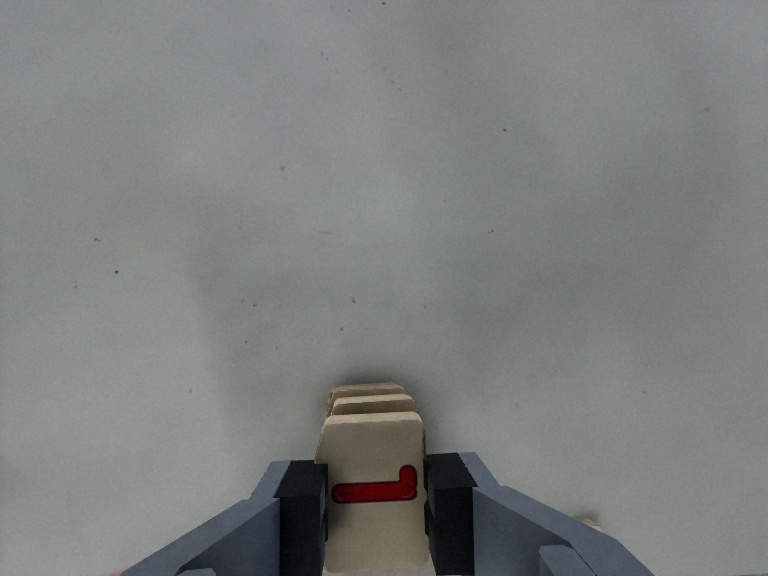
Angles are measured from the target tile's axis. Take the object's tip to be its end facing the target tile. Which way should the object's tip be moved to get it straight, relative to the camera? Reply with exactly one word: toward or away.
away
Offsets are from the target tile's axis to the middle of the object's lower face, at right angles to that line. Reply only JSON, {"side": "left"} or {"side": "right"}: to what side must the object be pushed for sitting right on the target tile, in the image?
{"side": "right"}
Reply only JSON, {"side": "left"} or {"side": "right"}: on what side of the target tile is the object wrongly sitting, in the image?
{"side": "left"}
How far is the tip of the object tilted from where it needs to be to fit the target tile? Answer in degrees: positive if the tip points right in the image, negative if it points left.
+5°
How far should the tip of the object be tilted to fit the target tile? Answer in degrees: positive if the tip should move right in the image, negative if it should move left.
-5°
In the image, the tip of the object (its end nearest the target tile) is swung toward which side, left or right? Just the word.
right
